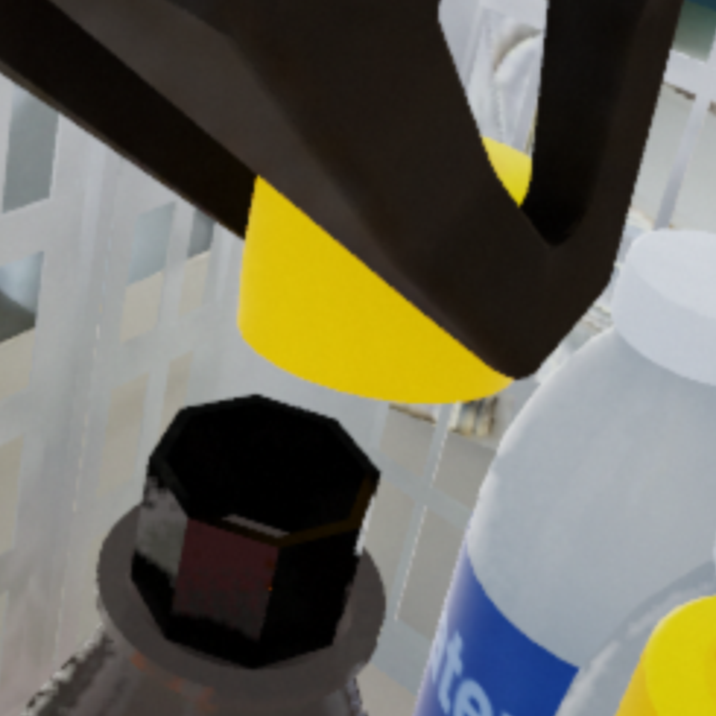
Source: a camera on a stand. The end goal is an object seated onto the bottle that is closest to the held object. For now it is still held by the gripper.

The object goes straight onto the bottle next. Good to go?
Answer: Not yet. Swing the object's top 2.7° to the right and 9.4° nearer to the camera, pivoting on its leading end. Move the object 8 mm to the left and 5 mm nearer to the camera. Then guide it straight on.
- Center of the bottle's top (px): [266, 465]
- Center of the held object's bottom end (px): [378, 337]
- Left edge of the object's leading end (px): [237, 311]
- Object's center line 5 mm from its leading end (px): [386, 289]
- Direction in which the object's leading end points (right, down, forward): [-0.15, 0.95, 0.28]
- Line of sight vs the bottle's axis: 52.0°
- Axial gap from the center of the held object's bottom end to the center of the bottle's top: 14 mm
